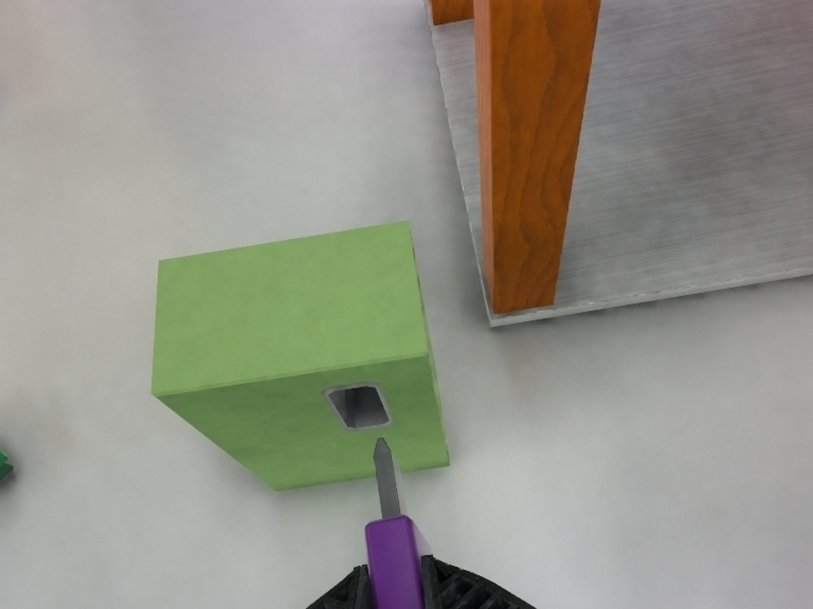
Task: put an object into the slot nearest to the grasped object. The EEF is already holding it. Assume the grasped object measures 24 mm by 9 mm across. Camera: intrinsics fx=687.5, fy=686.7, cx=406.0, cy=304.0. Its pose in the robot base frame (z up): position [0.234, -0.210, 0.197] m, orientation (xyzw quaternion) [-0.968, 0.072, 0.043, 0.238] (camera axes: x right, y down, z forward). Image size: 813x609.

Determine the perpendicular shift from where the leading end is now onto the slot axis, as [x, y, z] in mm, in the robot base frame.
[-4.4, 0.0, -2.0]

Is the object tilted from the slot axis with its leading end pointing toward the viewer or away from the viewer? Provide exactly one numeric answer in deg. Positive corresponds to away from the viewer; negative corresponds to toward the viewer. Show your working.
Leading end at (383, 443)
30 mm back along its center line: (408, 599)
If it were straight, that would be at (400, 602)
The difference has a component of 1.4 px toward the viewer
At about 0.5 px/mm, that's 1.4 / 0.5 = 2.8 mm
Its back end leans asin(2.8 / 30) = 5° that way, so its leading end points away from the viewer
So: 5

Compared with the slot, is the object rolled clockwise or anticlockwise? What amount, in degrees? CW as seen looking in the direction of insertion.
3° anticlockwise

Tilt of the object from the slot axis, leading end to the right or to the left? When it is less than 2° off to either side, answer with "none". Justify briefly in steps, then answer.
Leading end at (383, 443)
30 mm back along its center line: (408, 599)
If it were straight, that would be at (400, 602)
The difference has a component of 8.0 px to the right
At about 5.52 px/mm, that's 8.0 / 5.52 = 1.4 mm
Its back end leans asin(1.4 / 30) = 3° that way, so its leading end points to the left
So: left

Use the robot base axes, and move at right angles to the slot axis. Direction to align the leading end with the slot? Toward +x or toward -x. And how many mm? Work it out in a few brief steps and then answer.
Move to the right ≈ -4.1 mm, along [0.99, 0.00, -0.13]
Move away from the viewer ≈ 2.6 mm, along [-0.13, 0.00, -0.99]
x: -4.1 × 0.99 + 2.6 × -0.13 = -4.4 mm
So: 4.4 mm -x

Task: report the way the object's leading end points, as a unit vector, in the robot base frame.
[-0.06, 0.99, -0.08]

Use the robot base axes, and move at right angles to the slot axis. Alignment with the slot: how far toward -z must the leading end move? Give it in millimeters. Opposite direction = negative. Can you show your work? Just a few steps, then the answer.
Move to the right ≈ -4.1 mm, along [0.99, 0.00, -0.13]
Move away from the viewer ≈ 2.6 mm, along [-0.13, 0.00, -0.99]
z: -4.1 × -0.13 + 2.6 × -0.99 = -2.0 mm
So: 2.0

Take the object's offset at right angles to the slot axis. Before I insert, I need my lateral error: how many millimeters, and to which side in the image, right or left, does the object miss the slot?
4.1 mm, right

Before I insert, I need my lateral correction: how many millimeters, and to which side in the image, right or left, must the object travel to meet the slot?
4.1 mm, left

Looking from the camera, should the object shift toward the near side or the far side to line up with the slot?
Far side

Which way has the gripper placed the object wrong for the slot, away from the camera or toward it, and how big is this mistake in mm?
Toward the camera, 2.6 mm.

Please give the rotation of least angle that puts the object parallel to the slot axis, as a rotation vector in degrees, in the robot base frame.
[5, 0, -3]

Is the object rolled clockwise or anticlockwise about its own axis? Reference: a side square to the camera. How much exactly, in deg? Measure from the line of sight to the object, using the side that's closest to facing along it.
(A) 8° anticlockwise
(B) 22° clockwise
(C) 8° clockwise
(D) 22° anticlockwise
A

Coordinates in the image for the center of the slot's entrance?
(360, 408)

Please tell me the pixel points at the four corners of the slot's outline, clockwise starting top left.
(326, 392), (374, 384), (390, 422), (348, 429)

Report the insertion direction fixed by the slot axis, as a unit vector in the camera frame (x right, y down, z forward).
[-0.12, -0.88, 0.47]

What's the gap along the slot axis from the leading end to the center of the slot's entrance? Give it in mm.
8.9 mm

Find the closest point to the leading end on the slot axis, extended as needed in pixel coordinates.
(364, 449)

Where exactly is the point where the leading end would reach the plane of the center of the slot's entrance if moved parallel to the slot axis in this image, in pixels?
(379, 402)
